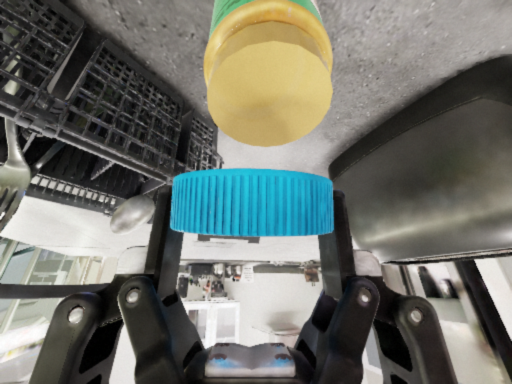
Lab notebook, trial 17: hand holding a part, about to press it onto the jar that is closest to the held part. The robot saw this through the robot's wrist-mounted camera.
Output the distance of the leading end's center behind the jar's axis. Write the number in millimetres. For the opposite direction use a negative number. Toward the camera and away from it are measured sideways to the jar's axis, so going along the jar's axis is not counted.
6.2

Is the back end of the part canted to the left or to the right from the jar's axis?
Left

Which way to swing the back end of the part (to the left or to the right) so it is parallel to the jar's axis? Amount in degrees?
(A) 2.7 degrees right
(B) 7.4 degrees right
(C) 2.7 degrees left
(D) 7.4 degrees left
A

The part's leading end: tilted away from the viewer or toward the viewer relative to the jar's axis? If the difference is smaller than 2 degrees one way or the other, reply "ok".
Toward

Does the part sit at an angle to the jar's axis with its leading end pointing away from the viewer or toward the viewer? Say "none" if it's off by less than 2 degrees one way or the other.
Toward
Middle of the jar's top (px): [268, 108]
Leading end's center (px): [253, 184]
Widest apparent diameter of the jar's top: 126 px
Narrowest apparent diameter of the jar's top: 104 px
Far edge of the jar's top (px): [268, 147]
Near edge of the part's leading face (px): [245, 167]
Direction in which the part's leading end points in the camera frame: [0.02, -0.99, 0.11]
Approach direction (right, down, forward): [-0.01, -0.90, 0.43]
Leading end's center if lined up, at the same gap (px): [272, 177]
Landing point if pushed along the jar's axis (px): [252, 117]
